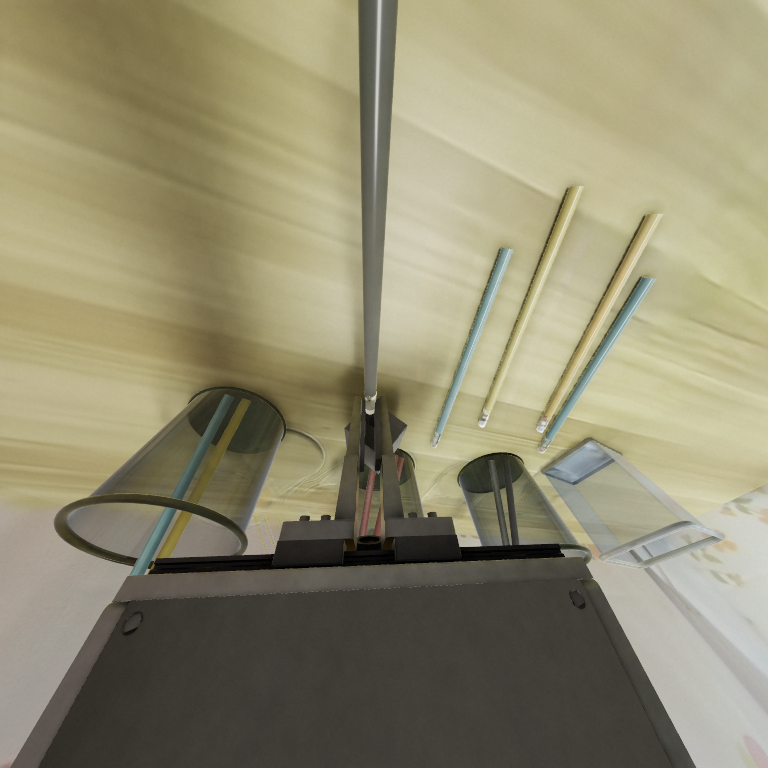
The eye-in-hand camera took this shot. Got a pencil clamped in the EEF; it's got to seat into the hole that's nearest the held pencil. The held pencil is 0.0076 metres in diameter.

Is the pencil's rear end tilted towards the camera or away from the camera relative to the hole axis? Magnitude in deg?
away, 0.5°
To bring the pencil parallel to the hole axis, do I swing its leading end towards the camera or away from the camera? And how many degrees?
away, 0.5°
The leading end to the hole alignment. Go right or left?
right
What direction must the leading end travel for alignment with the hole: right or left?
right
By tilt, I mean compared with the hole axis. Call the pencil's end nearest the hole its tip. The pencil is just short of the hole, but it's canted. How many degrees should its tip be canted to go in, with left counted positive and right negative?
+1.8°
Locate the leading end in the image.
(370, 410)
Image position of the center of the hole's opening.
(373, 421)
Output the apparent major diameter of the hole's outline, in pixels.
11 px
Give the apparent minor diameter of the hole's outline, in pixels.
10 px
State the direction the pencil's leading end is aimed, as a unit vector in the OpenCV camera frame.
[-0.06, 0.59, 0.80]
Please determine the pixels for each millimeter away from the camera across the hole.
1.2
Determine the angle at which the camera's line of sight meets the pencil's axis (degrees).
29.6°
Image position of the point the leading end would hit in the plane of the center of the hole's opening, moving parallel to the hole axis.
(369, 422)
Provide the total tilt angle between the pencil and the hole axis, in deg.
1.9°
